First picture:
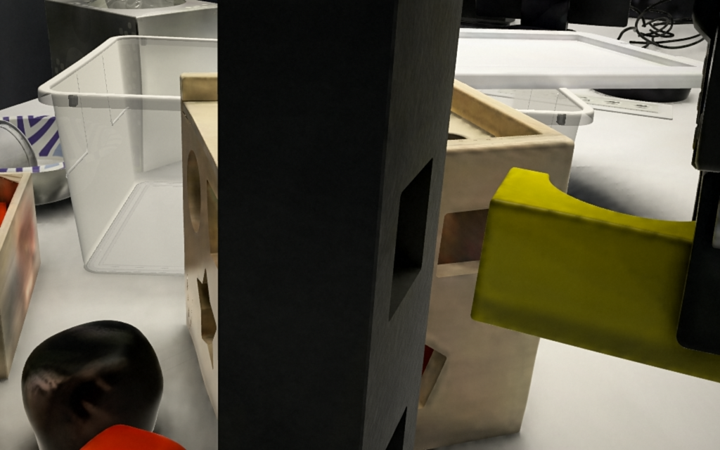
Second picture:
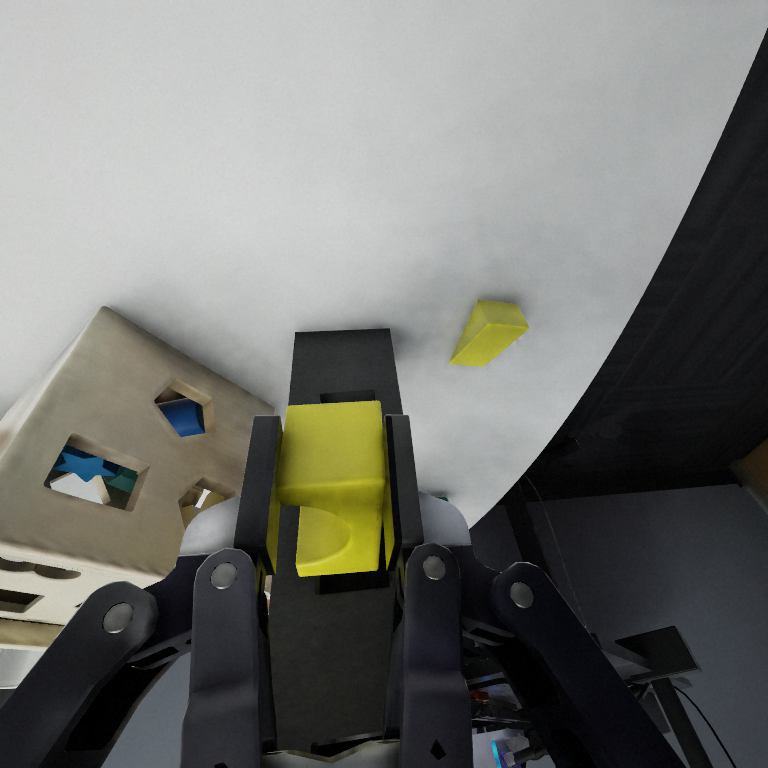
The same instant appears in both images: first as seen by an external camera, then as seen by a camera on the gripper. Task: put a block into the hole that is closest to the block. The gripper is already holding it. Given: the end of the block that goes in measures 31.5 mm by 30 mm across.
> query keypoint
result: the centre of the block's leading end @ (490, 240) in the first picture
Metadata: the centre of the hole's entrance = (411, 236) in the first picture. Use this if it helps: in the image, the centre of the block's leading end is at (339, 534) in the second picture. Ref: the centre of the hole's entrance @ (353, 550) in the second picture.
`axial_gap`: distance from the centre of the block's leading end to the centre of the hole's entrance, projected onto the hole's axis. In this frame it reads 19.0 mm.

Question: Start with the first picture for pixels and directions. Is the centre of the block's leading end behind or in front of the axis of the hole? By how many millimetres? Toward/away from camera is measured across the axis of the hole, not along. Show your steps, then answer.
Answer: The first picture: leading end at (490, 240), hole at (411, 236)
The second picture: leading end at (339, 534), hole at (353, 550)
Let g be the gap along the axis, d the offset away from the first picture's camera, and s the offset downward in the first picture
s ≈ -2.7 mm
In the first picture it looks 19.5 mm out along the axis: 0.98 g + 0.21 d = 19.5
In the second picture it looks -4.8 mm across the axis (right is positive): -0.91 d + 0.42 s = -4.8
Solving: g = 19.0 mm, d = 4.0 mm
Answer: 4.0 mm behind
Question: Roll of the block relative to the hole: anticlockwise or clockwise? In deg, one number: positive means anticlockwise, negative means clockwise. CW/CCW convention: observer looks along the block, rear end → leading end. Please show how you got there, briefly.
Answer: Across its leading end, its midline runs from (480, 296) to (500, 180)
Matched to the hole, that would run from (481, 295) to (500, 180)
So it's rolled about 1° clockwise
Answer: -1
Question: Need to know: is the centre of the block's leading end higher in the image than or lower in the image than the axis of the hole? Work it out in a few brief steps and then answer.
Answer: Leading end at (490, 240), hole at (411, 236)
Gap along the axis ≈ 19.0 mm
Pushed straight in, it lands at (416, 226)
Its miss has a component of 10.7 px toward the top of the picture
Scale that way ≈ 3.95 px/mm
Offset = 10.7 / 3.95 = 2.7 mm
Answer: Higher
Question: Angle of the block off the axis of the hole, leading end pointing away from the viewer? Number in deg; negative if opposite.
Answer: 0
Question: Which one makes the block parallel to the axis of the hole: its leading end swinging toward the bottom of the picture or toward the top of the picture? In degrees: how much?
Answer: 2° down
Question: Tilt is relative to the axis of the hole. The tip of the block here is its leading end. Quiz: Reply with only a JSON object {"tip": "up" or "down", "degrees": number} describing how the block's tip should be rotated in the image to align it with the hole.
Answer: {"tip": "down", "degrees": 2}
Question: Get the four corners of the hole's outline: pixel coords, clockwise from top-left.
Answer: (433, 156), (421, 272), (388, 322), (399, 192)
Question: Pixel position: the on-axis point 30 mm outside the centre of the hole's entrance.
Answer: (532, 258)
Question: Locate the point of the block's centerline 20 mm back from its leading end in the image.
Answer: (572, 257)
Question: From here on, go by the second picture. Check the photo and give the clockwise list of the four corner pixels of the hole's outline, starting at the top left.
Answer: (316, 516), (386, 511), (394, 588), (314, 595)
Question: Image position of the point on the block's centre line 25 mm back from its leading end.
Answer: (336, 501)
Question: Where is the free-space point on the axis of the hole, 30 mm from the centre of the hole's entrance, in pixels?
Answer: (350, 518)
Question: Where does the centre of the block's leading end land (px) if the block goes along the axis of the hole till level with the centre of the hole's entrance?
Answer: (342, 553)
